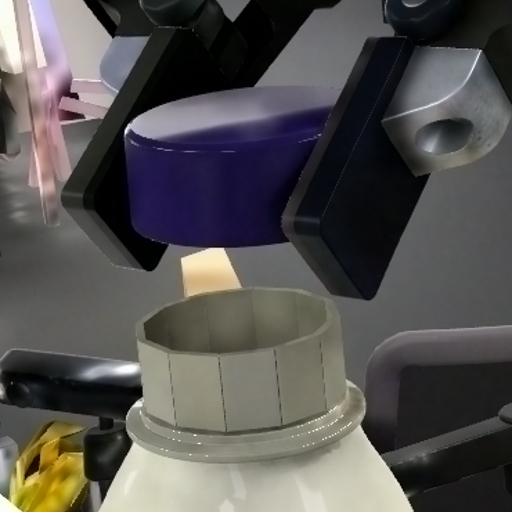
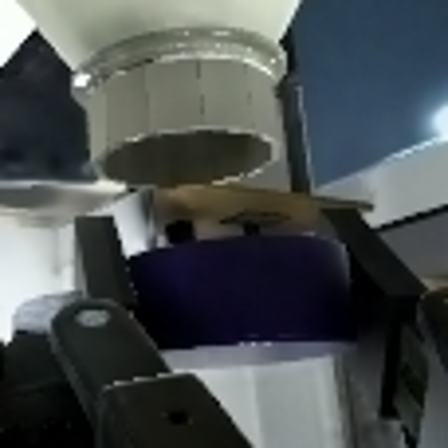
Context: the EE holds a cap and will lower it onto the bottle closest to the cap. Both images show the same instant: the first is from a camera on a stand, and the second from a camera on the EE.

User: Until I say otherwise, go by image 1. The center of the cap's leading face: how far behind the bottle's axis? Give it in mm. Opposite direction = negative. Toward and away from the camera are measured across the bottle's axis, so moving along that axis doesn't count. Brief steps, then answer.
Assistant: Image 1: leading end at [254, 212], bottle at [236, 319]
Image 2: leading end at [225, 259], bottle at [186, 161]
Let g be the gap along the axis, d the offset away from image 1's camera, and s the offset to the right in image 1
s ≈ 4.8 mm
In image 1 it looks 17.4 mm out along the axis: 0.95 g + 0.33 d = 17.4
In image 2 it looks 18.0 mm out along the axis: 0.95 g - 0.27 d - 0.15 s = 18.0
Solving: g = 19.1 mm, d = -2.2 mm
Answer: -2.2
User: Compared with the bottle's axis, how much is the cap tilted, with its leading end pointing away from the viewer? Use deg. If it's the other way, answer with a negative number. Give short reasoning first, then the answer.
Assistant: Leading end at [254, 212]
10 mm back along its center line: [248, 154]
If it were straight, that would be at [248, 154]
The difference has a component of 0.0 px toward the viewer
At about 1.53 px/mm, that's 0.0 / 1.53 = 0.0 mm
Its back end leans asin(0.0 / 10) = 0° that way
Answer: 0
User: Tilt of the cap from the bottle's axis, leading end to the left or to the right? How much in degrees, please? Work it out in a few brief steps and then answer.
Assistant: Leading end at [254, 212]
10 mm back along its center line: [248, 154]
If it were straight, that would be at [248, 154]
The difference has a component of 0.3 px to the left
At about 6.09 px/mm, that's 0.3 / 6.09 = 0.0 mm
Its back end leans asin(0.0 / 10) = 0° that way
Answer: 0°
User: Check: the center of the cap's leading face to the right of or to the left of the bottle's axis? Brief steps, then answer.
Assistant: Leading end at [254, 212], bottle at [236, 319]
Gap along the axis ≈ 19.1 mm
Pushed straight on, it lands at [265, 320]
Its miss has a component of 28.3 px to the right
Scale that way ≈ 5.92 px/mm
Offset = 28.3 / 5.92 = 4.8 mm
Answer: right
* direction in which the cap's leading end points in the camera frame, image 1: [0.12, 0.95, 0.29]
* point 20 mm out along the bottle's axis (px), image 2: [196, 267]
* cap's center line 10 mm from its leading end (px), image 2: [231, 316]
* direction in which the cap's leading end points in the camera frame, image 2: [-0.04, -0.94, 0.33]
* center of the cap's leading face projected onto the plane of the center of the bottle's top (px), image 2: [214, 157]
